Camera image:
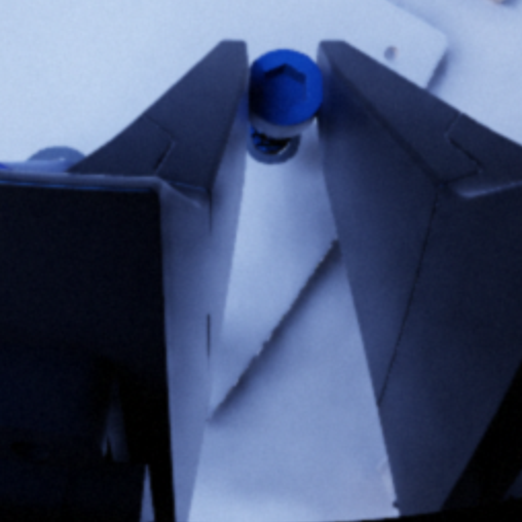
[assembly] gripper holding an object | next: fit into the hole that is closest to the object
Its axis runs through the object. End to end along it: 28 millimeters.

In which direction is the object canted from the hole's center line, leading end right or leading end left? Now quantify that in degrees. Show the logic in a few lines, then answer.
Leading end at (271, 132)
20 mm back along its center line: (280, 102)
If it were straight, that would be at (272, 129)
The difference has a component of 8.3 px right
At about 6.17 px/mm, that's 8.3 / 6.17 = 1.3 mm
Its top leans asin(1.3 / 20) = 4° that way, so its leading end points left
=> Left, 4°
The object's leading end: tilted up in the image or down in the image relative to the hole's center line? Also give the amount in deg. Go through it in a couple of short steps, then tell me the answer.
Leading end at (271, 132)
20 mm back along its center line: (280, 102)
If it were straight, that would be at (272, 129)
The difference has a component of 27.3 px up in the image
At about 6.12 px/mm, that's 27.3 / 6.12 = 4.5 mm
Its top leans asin(4.5 / 20) = 13° that way, so its leading end points down in the image
=> Down, 13°
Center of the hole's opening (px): (271, 134)
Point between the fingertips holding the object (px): (273, 70)
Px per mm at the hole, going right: 4.6
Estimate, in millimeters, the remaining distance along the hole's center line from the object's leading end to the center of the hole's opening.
Can't tell exactly when looking along the axis: probably 10 to 26 mm. A look from the side would help.
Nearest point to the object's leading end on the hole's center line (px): (272, 132)
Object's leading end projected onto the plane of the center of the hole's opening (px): (270, 134)
